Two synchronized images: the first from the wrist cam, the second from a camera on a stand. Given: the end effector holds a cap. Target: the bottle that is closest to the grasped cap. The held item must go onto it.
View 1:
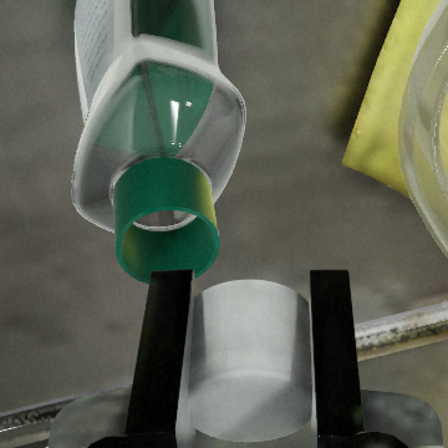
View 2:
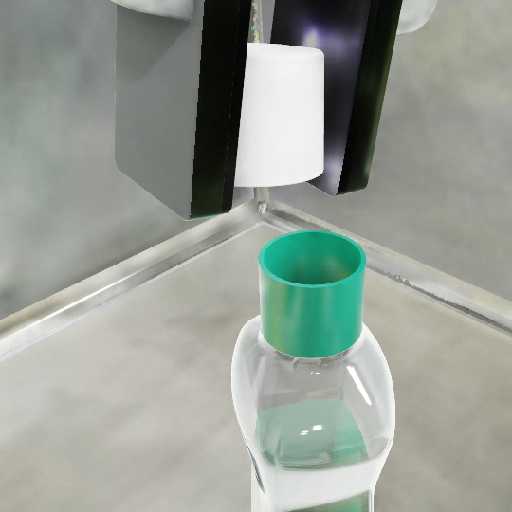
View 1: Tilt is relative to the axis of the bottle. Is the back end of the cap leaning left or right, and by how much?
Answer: Left, 8°

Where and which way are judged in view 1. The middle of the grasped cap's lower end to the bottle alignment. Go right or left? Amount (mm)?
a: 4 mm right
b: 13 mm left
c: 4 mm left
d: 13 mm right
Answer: b

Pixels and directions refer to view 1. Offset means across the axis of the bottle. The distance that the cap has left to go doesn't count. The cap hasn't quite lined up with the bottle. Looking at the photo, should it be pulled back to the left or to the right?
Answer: It should be pulled back to the left.

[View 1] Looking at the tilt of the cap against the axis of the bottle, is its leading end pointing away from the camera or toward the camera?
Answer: Toward

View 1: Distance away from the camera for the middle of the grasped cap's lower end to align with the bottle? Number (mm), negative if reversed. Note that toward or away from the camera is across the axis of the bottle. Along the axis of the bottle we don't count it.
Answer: -1

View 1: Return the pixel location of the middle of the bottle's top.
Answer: (168, 247)

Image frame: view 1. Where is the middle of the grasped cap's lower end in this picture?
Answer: (248, 318)

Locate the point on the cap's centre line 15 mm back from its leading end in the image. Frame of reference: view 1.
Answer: (249, 391)

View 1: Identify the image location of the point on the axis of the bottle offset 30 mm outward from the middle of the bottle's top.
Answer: (181, 361)

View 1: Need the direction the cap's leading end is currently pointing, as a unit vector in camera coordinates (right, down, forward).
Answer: [-0.03, -0.75, 0.66]

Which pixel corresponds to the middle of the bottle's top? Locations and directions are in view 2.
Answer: (312, 257)

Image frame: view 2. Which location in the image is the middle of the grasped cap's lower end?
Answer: (251, 169)

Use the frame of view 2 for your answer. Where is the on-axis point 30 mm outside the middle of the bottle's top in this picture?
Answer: (313, 103)

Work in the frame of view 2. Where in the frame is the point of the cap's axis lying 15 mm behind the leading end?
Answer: (249, 72)

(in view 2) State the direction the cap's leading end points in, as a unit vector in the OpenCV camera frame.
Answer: [-0.05, 0.93, 0.35]

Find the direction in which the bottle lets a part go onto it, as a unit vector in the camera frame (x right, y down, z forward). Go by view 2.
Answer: [-0.07, 0.84, 0.54]

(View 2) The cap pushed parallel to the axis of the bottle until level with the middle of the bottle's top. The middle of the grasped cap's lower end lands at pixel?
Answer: (256, 281)

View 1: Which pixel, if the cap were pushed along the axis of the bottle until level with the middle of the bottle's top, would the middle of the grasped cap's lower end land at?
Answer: (233, 240)

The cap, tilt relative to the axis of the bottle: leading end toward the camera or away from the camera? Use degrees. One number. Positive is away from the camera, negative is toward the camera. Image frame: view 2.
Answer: -12
